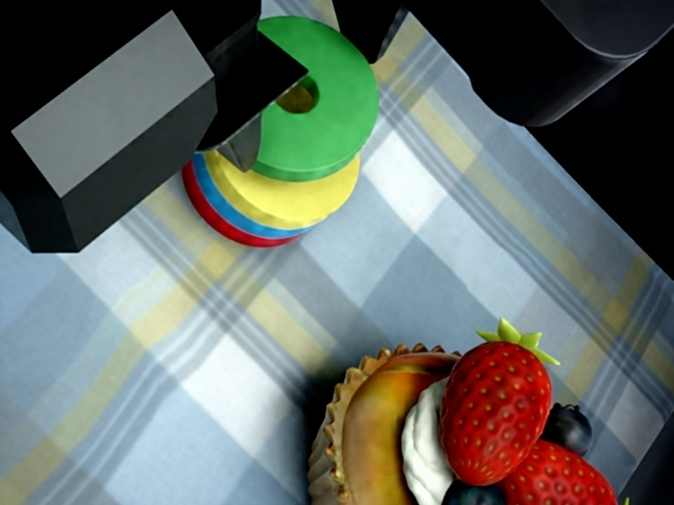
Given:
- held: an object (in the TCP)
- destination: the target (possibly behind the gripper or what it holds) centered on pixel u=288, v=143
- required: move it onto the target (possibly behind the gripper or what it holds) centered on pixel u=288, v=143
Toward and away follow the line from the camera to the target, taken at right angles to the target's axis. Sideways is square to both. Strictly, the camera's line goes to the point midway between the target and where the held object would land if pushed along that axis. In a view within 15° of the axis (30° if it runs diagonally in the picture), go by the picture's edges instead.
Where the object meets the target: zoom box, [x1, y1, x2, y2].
[130, 0, 430, 300]
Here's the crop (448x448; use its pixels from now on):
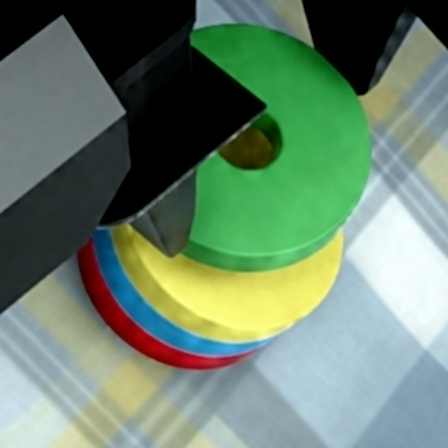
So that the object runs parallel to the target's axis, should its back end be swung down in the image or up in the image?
Down
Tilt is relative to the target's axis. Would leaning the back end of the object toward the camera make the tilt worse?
Yes
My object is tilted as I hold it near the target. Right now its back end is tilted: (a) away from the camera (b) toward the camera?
b
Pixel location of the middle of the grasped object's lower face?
(239, 156)
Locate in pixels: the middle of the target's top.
(237, 214)
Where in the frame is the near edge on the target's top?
(160, 286)
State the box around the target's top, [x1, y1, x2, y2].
[125, 103, 344, 328]
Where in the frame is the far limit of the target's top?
(308, 147)
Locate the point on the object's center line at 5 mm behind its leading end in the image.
(244, 144)
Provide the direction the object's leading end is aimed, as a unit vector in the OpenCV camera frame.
[-0.21, 0.31, 0.93]
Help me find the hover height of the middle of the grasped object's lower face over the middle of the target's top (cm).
1.15
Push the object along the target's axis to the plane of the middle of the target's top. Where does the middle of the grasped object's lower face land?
(212, 182)
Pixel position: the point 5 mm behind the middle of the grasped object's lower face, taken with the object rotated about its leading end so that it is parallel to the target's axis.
(251, 144)
